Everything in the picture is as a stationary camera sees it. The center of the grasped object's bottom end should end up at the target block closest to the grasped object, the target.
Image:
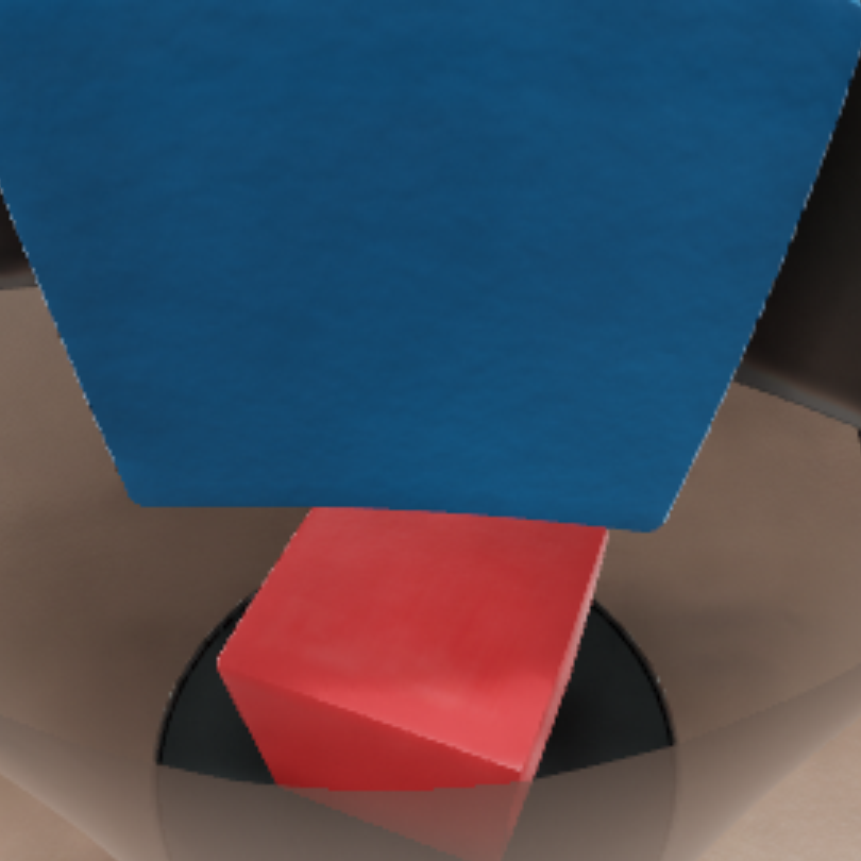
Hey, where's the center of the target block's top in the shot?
(422, 583)

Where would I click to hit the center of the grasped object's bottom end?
(404, 351)

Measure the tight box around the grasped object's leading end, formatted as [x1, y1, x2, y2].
[128, 248, 662, 544]

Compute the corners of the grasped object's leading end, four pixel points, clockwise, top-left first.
(226, 248), (595, 263), (662, 544), (128, 517)

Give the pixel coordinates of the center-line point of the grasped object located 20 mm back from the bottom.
(406, 112)

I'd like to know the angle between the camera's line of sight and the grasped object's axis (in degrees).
52.4°

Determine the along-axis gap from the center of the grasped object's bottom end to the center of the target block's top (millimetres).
31 mm

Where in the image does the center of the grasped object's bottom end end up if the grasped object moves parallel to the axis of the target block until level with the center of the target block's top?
(419, 588)

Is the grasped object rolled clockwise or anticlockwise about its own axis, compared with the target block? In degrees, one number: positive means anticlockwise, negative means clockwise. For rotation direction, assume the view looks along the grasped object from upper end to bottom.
+19.6

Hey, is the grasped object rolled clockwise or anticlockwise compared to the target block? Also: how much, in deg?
anticlockwise, 19.6°

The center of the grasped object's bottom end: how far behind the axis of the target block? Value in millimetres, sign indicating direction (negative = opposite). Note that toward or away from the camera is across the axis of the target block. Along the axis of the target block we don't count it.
-1

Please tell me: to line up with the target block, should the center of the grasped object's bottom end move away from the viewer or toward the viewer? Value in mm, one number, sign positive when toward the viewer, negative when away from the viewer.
-1

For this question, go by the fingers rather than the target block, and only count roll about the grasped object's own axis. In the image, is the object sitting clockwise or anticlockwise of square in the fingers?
anticlockwise

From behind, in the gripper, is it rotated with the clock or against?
against

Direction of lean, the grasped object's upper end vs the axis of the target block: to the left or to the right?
right

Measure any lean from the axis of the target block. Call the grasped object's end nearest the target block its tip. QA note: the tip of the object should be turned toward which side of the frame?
Right

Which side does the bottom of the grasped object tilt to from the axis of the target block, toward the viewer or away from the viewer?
away

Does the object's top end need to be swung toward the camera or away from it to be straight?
The top end needs to be swung away from the camera.
